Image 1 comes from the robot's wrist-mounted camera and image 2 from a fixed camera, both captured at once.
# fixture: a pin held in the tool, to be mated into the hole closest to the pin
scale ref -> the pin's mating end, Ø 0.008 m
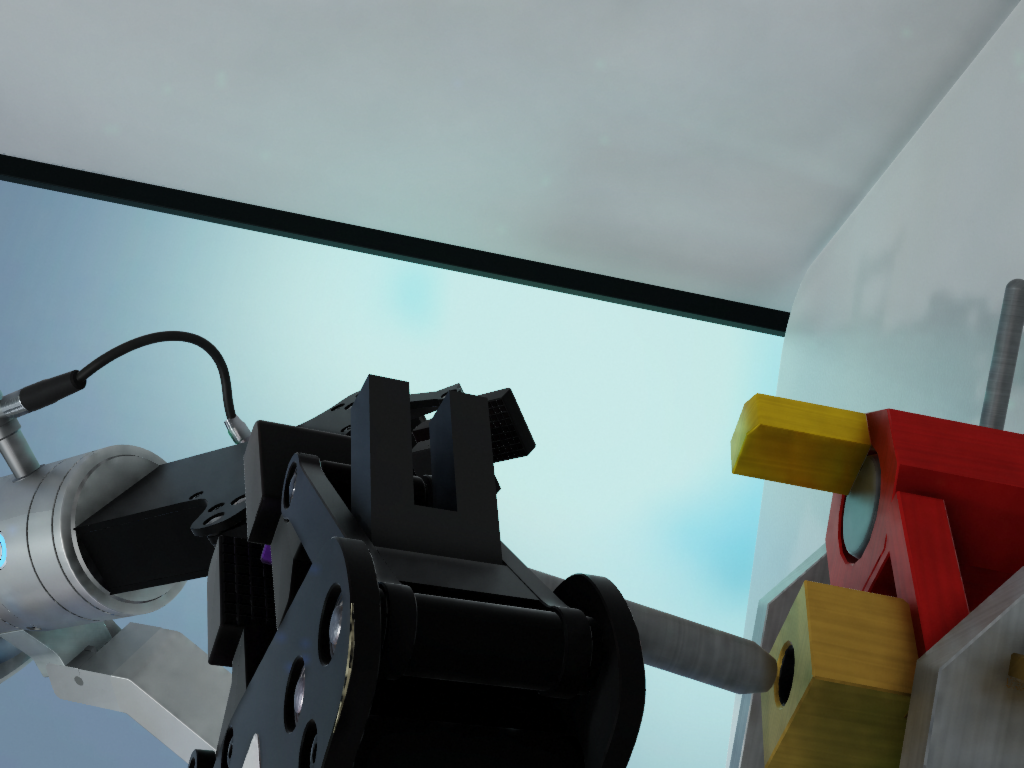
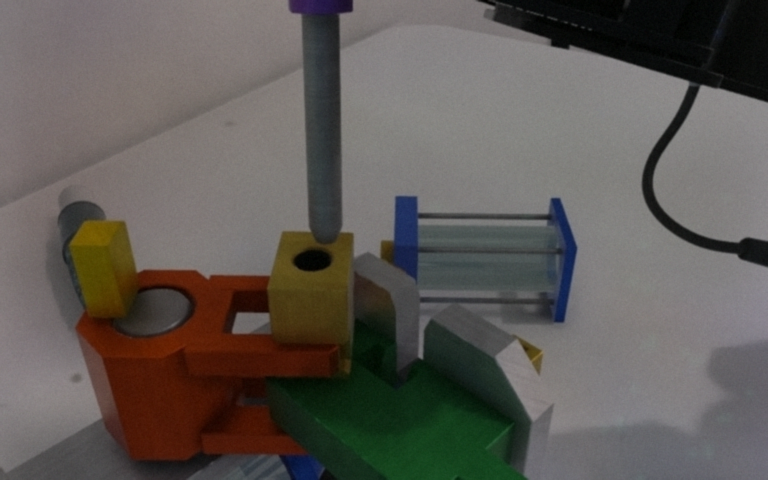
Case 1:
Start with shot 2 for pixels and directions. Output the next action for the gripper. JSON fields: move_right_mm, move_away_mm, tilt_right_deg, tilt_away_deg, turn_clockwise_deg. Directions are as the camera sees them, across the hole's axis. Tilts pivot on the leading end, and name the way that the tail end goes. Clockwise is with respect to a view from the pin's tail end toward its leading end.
{"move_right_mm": -3.4, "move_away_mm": -2.6, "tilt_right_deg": -2, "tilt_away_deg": -11, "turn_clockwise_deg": 0}
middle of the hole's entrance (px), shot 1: [784, 675]
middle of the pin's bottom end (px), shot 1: [770, 675]
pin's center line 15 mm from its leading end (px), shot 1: [677, 645]
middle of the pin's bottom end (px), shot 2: [326, 240]
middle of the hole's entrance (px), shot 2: [313, 259]
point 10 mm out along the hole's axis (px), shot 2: [310, 223]
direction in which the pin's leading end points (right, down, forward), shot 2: [-0.01, 0.92, 0.39]
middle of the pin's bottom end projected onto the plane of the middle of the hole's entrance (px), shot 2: [326, 252]
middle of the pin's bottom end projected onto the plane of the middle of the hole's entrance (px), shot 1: [791, 679]
